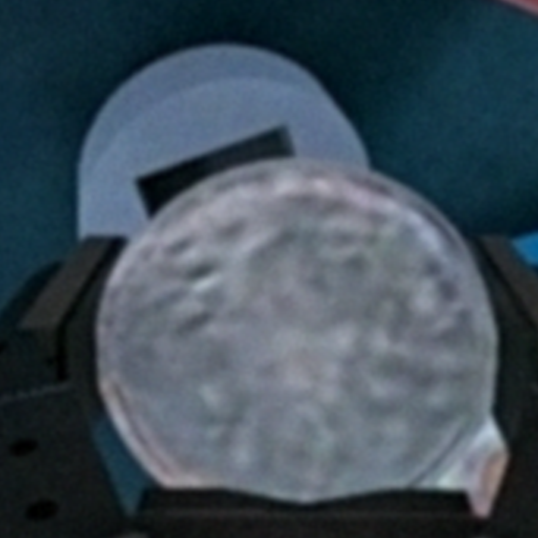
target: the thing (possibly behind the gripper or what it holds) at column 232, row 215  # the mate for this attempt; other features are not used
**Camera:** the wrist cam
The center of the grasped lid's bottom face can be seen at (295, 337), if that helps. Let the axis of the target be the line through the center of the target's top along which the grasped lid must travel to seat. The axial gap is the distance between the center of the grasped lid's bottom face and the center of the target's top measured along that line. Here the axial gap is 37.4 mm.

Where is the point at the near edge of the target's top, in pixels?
(183, 88)
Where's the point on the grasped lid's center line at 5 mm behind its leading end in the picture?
(295, 357)
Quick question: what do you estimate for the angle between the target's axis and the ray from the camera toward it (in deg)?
34.0
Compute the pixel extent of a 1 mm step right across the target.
5.1
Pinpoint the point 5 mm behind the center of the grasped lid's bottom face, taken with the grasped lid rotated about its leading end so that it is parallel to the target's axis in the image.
(303, 359)
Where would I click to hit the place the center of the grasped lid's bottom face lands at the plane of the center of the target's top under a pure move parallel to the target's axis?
(245, 211)
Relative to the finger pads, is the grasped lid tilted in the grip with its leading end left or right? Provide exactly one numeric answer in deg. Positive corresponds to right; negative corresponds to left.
-0.2
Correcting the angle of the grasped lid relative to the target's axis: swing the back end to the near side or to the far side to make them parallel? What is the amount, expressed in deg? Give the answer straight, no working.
10.4° to the far side
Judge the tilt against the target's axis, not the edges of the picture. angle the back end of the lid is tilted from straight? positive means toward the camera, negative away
+10.4°
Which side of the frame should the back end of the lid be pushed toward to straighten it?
Right
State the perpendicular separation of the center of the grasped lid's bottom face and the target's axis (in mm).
2.8
